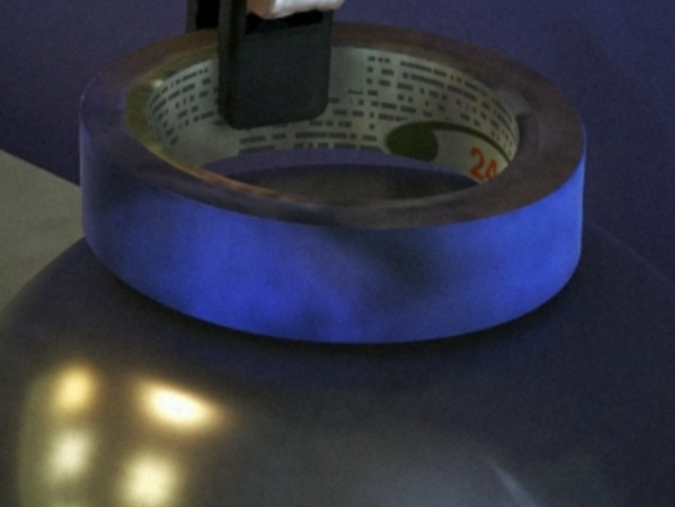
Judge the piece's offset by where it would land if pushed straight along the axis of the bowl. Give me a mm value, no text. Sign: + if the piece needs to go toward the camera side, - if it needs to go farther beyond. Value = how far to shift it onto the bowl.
10.7

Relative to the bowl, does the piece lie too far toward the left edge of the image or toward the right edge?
It lies too far toward the left edge.

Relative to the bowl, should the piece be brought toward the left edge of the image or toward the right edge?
It should be brought toward the right edge.

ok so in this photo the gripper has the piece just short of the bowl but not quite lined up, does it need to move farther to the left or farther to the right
farther to the right
